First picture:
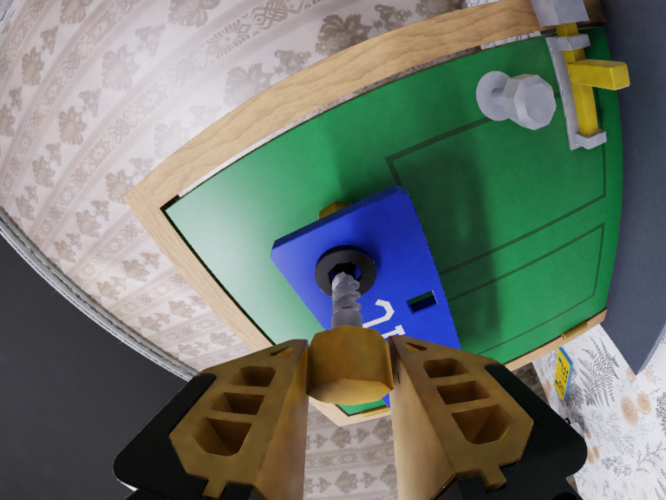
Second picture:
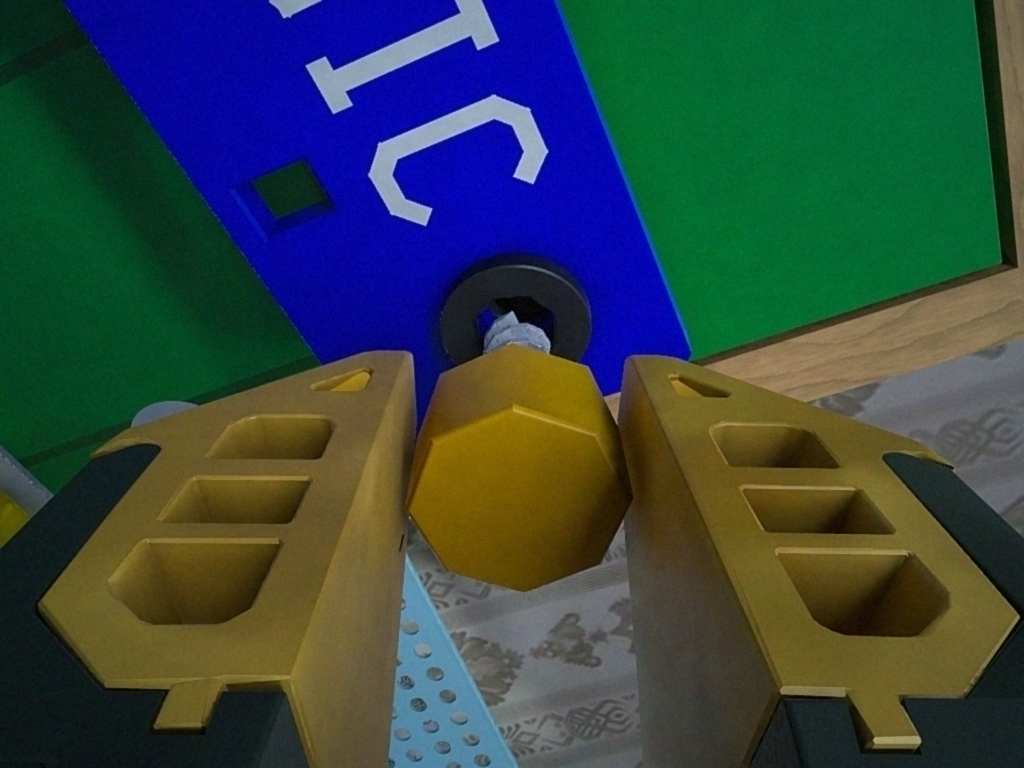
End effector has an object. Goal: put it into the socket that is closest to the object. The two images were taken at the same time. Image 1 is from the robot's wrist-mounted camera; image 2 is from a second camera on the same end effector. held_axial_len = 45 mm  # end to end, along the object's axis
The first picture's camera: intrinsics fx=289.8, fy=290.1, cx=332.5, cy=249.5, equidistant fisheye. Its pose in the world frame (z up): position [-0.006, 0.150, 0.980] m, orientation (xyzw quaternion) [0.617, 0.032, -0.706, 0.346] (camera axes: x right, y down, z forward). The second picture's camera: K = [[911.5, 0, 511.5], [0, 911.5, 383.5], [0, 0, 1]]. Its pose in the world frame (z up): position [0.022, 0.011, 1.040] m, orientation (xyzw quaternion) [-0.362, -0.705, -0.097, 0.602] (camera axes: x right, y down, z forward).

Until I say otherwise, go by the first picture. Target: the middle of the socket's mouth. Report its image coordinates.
(345, 276)
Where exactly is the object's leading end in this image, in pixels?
(345, 279)
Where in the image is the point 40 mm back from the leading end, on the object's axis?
(349, 378)
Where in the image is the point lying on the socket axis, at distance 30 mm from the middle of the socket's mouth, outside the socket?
(349, 335)
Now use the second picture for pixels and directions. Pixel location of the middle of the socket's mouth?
(516, 331)
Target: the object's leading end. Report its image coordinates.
(516, 339)
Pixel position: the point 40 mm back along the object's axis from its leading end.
(518, 483)
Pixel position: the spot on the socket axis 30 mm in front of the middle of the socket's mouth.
(514, 463)
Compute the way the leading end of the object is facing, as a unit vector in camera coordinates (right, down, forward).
[0.00, -0.46, 0.89]
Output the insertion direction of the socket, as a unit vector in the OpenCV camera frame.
[0.01, -0.63, 0.78]
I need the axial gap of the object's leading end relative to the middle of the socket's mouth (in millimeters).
2.0 mm
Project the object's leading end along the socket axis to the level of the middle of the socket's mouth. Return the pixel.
(516, 332)
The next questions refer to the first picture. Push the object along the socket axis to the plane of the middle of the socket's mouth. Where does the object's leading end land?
(345, 275)
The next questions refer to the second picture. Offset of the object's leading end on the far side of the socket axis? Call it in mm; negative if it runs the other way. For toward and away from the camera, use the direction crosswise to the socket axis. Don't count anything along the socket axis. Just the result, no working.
+0.3
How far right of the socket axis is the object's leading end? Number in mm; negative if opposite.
+0.1
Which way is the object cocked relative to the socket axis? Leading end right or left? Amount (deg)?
left, 1°
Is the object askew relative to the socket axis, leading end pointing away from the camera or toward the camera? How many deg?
away, 11°
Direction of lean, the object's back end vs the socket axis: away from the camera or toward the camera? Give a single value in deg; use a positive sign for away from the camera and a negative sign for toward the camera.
-11
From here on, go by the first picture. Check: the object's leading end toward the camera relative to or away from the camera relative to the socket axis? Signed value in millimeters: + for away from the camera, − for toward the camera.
-0.3
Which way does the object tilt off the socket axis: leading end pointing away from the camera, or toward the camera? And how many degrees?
toward, 11°
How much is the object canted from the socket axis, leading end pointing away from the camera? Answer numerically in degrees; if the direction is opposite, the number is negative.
-11
